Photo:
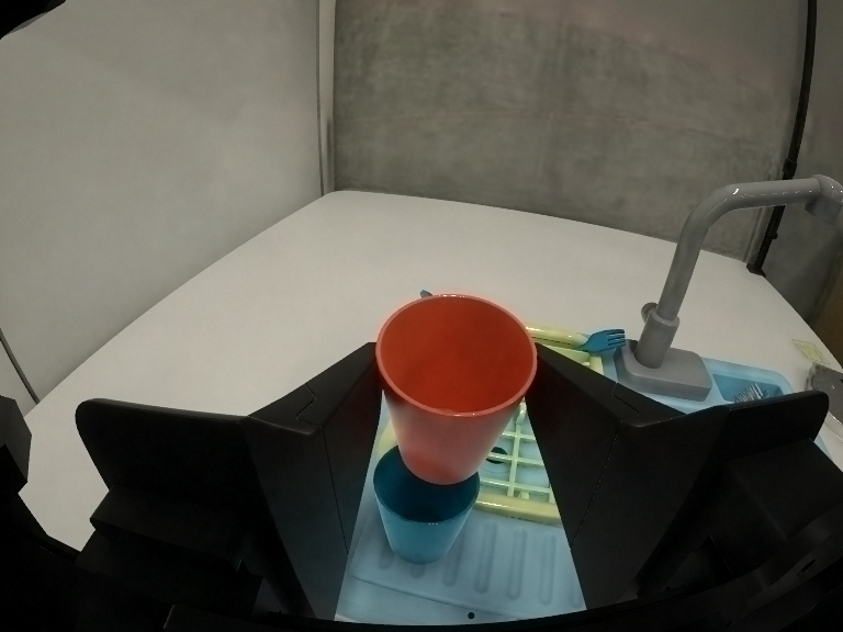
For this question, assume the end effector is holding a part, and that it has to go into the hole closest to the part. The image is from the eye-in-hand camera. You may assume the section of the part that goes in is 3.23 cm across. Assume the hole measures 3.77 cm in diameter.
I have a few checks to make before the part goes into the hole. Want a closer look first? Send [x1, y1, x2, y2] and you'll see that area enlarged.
[280, 200, 670, 590]
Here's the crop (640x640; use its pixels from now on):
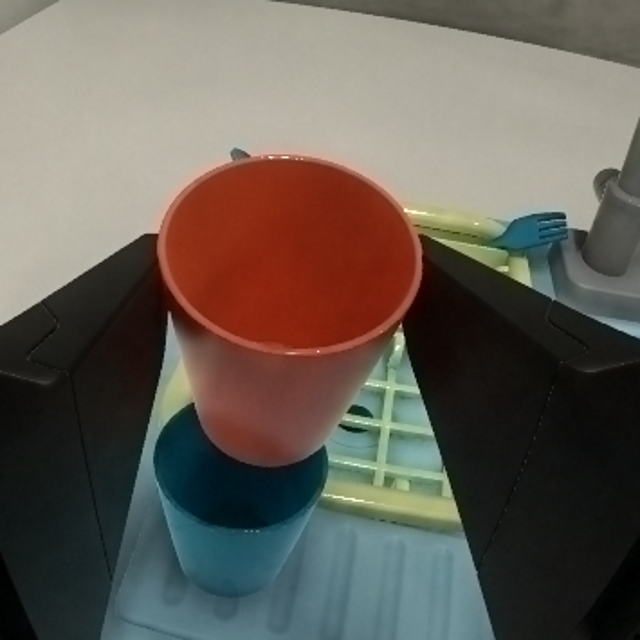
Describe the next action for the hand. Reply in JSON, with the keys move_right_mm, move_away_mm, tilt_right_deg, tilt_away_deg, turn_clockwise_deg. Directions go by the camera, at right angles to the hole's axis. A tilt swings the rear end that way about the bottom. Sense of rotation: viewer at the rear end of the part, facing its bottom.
{"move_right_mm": -4.5, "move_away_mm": -3.2, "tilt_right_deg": 0, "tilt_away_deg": 11, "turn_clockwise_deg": 0}
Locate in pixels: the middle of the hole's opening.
(241, 457)
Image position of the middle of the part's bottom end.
(268, 403)
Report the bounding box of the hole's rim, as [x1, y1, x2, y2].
[159, 395, 322, 528]
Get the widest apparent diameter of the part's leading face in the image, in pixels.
142 px
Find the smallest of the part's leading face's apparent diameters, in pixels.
123 px
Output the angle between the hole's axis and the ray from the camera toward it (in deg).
34 degrees
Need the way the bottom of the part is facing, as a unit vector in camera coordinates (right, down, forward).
[-0.03, 0.72, 0.69]
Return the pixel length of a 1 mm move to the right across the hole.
4.3
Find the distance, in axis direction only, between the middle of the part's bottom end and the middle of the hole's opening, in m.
0.0176 m
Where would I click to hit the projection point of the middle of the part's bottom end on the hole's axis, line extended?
(245, 412)
